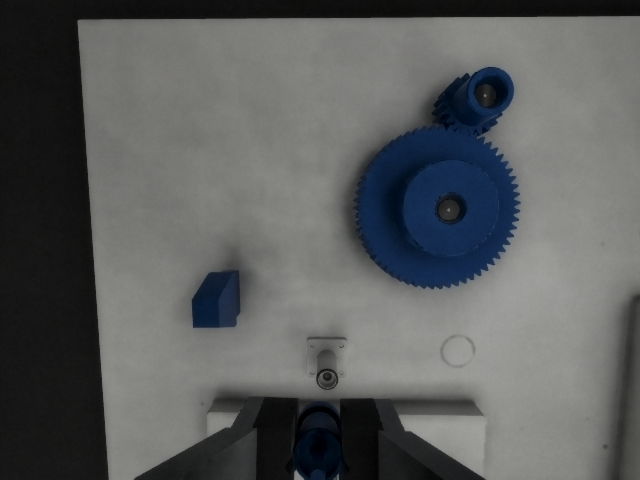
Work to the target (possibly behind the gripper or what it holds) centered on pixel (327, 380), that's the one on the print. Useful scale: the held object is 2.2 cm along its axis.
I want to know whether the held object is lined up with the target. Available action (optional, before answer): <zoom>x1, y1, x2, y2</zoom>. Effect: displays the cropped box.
<zoom>240, 290, 430, 480</zoom>
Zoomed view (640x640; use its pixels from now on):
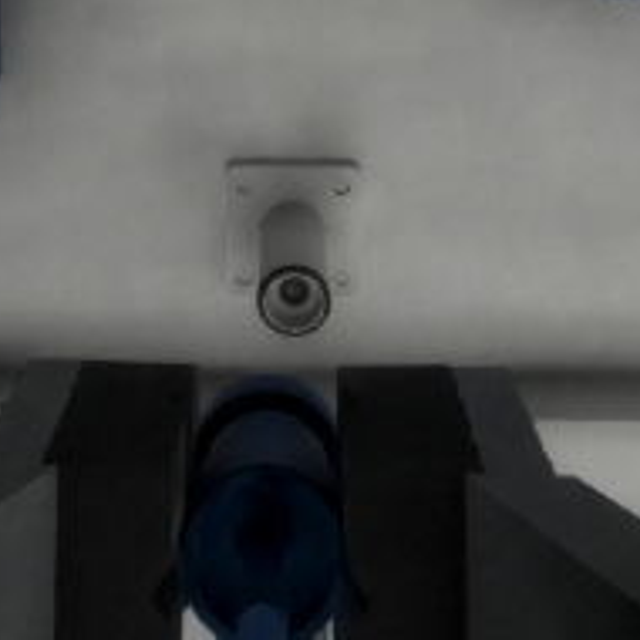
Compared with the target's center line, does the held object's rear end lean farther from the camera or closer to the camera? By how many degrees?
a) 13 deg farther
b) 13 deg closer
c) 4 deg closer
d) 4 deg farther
b
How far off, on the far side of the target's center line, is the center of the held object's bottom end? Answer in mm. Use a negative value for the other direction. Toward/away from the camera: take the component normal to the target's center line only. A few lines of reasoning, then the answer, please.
Leading end at [268, 453], target at [294, 303]
Gap along the axis ≈ 17.3 mm
Pushed straight on, it lands at [270, 336]
Its miss has a component of 33.5 px farther from the camera
Scale that way ≈ 8.48 px/mm
Offset = 33.5 / 8.48 = 4.0 mm
Answer: +4.0
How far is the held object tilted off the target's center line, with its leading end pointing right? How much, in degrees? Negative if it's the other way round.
+1
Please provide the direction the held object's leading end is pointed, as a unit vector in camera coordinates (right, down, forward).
[0.02, 0.13, 0.99]
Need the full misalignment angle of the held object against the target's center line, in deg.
13 deg
